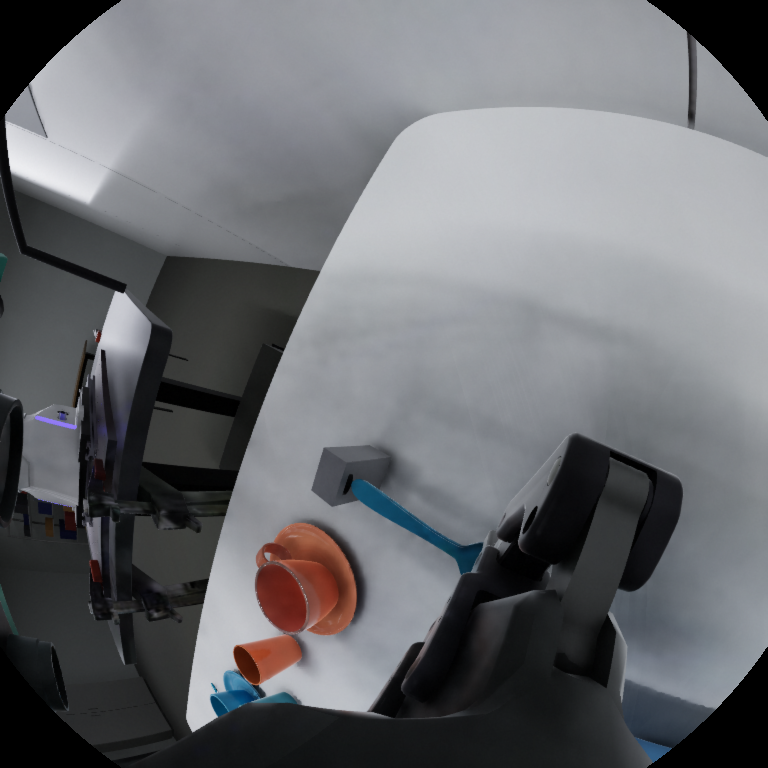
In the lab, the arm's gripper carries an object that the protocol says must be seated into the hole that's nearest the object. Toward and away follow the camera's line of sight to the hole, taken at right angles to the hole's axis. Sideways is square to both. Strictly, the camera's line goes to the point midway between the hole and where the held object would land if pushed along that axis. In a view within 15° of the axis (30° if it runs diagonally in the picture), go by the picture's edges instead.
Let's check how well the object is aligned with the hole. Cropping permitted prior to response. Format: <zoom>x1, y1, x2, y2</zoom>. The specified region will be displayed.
<zoom>300, 420, 410, 530</zoom>
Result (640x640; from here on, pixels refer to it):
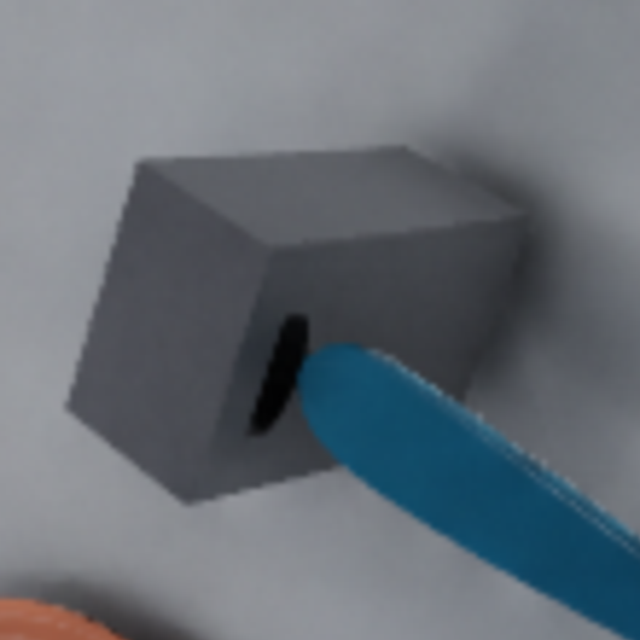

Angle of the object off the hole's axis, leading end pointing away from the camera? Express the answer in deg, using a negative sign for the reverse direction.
-1.2

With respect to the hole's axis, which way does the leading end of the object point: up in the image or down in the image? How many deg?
Down, 0.5°

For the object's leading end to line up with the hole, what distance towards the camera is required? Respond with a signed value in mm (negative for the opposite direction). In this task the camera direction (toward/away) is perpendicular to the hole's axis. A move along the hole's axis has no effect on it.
-2.5

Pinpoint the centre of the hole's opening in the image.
(282, 375)

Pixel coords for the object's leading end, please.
(308, 368)

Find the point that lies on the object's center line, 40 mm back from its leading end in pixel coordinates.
(629, 574)

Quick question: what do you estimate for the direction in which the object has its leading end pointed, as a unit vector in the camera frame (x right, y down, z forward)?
[-0.76, -0.31, 0.56]

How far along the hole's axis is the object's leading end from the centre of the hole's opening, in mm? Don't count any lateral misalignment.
3.6 mm

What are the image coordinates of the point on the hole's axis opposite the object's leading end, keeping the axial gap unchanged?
(307, 392)

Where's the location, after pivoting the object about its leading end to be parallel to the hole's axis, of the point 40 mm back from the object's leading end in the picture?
(624, 575)

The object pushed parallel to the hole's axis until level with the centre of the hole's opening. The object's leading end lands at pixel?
(283, 351)
